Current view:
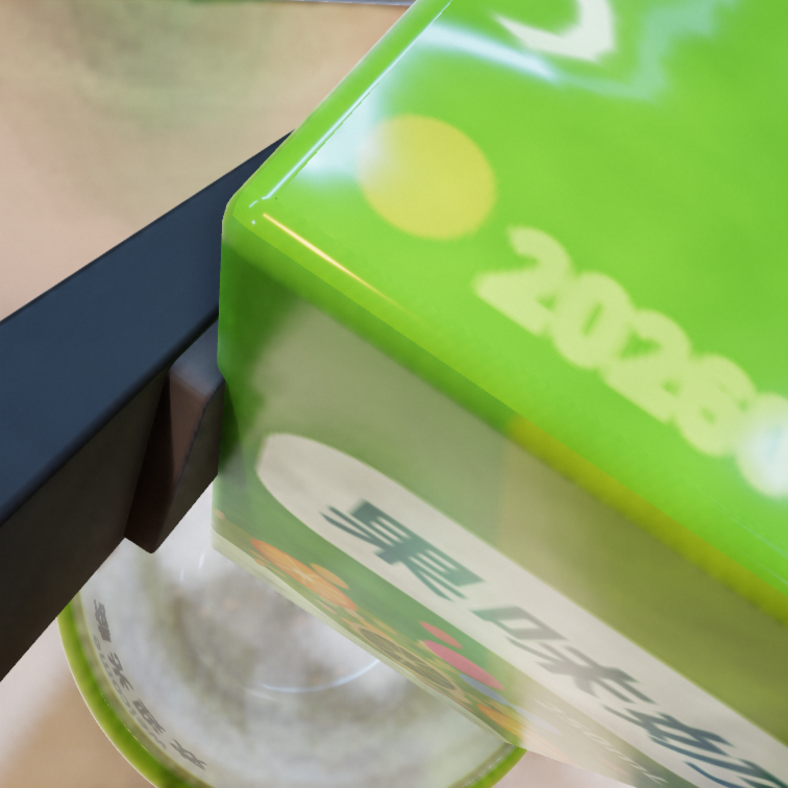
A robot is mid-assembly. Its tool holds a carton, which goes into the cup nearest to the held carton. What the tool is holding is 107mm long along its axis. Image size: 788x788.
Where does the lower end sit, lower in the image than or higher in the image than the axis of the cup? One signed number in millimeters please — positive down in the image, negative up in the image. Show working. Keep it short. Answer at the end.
Lower end at [411, 546], cup at [348, 525]
Gap along the axis ≈ 8.7 mm
Pushed straight in, it lands at [399, 557]
Its miss has a component of 28.6 px down in the image
Scale that way ≈ 4.8 px/mm
Offset = 28.6 / 4.8 = 6.0 mm
=> +6.0
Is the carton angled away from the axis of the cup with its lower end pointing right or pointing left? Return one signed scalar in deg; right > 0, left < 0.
+1
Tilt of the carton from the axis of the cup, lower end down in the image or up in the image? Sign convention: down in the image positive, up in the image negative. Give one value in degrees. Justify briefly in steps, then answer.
Lower end at [411, 546]
50 mm back along its center line: [517, 499]
If it were straight, that would be at [517, 447]
The difference has a component of 51.4 px down in the image
At about 7.23 px/mm, that's 51.4 / 7.23 = 7.1 mm
Its rear end leans asin(7.1 / 50) = 8° that way, so its lower end points up in the image
=> -8
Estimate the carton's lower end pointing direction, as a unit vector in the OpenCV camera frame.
[-0.25, 0.33, 0.91]
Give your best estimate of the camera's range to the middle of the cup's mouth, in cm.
14.4 cm
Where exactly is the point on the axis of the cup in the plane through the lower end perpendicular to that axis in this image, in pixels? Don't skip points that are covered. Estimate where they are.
[357, 512]
